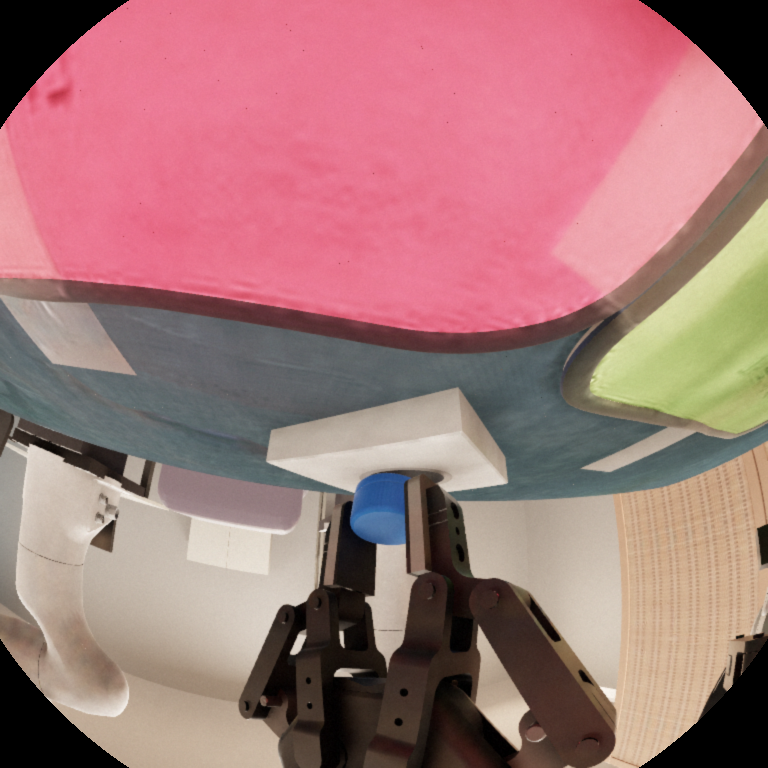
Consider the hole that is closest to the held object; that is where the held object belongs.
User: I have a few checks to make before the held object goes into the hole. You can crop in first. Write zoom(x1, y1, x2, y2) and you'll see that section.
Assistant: zoom(260, 380, 480, 600)
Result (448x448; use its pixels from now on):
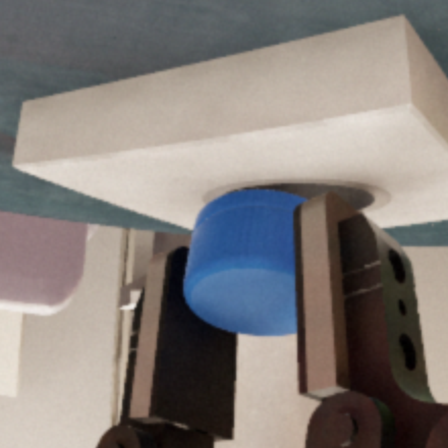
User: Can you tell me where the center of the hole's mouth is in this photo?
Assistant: (296, 202)
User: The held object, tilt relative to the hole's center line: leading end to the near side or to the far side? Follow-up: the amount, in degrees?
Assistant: far side, 26.9°
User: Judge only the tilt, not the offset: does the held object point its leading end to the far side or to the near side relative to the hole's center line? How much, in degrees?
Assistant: far side, 26.9°
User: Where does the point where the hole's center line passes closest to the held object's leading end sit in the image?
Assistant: (296, 236)
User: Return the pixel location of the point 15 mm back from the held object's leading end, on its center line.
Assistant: (259, 295)
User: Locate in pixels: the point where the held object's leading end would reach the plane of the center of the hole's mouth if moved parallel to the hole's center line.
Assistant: (267, 199)
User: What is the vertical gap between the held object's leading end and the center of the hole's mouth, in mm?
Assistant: 7.4 mm
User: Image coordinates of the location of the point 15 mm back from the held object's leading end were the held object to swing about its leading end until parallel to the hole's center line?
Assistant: (265, 306)
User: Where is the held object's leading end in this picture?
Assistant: (266, 234)
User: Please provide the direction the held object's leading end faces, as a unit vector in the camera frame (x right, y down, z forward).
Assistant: [0.11, -0.54, 0.83]
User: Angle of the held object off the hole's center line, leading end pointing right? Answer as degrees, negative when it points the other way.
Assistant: 3.9
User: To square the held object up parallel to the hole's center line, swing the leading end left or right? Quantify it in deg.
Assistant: left, 3.9°
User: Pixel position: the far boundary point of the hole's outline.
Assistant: (295, 217)
